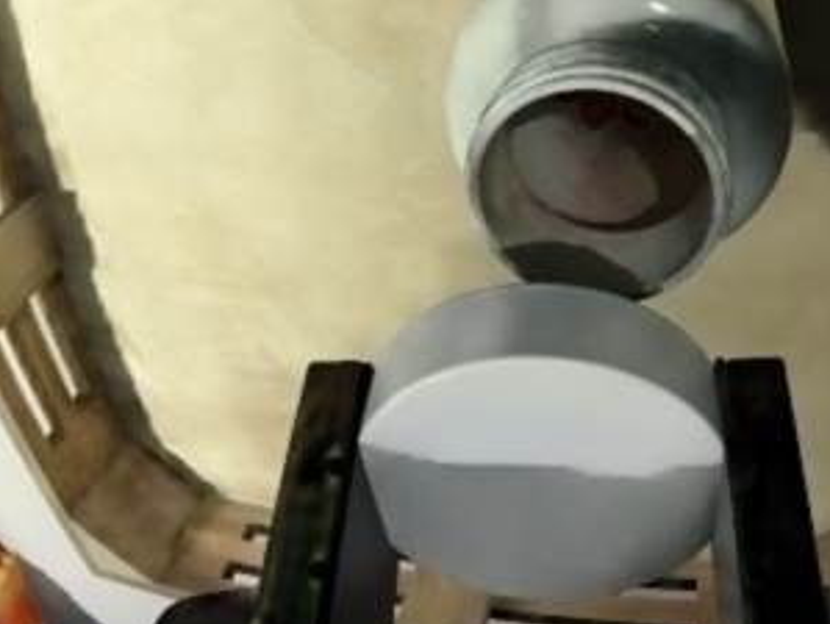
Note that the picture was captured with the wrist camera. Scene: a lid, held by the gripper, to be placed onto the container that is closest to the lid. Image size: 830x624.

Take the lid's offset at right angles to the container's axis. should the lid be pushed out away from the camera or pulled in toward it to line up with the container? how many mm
pulled in toward the camera, 11.8 mm

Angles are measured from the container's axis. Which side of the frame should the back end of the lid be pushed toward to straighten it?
Left

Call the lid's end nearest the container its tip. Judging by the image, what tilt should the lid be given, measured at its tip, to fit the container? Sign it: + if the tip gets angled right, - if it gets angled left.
8°
